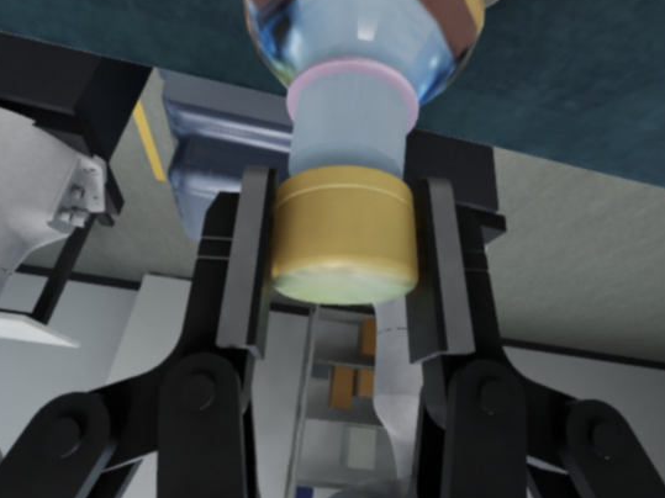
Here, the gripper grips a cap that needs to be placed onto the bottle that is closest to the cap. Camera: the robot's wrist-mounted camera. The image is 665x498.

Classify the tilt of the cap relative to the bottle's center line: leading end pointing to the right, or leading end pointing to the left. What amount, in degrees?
Left, 6°

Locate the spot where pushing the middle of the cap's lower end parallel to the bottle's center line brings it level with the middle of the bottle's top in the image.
[345, 183]

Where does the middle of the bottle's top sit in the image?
[345, 176]

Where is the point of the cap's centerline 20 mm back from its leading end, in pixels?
[343, 283]

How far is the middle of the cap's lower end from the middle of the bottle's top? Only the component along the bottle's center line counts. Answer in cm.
0.46 cm

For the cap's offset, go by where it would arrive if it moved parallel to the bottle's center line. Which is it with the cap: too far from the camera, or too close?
Too far from the camera, 3.4 mm.

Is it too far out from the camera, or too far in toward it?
Too far out from the camera, 3.4 mm.

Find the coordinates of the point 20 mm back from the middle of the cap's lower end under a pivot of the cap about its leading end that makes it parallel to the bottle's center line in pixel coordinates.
[334, 282]

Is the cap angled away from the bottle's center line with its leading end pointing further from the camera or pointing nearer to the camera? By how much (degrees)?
Nearer, 1°

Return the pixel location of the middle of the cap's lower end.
[344, 200]

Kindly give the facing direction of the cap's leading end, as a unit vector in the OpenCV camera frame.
[0.00, -0.87, 0.48]
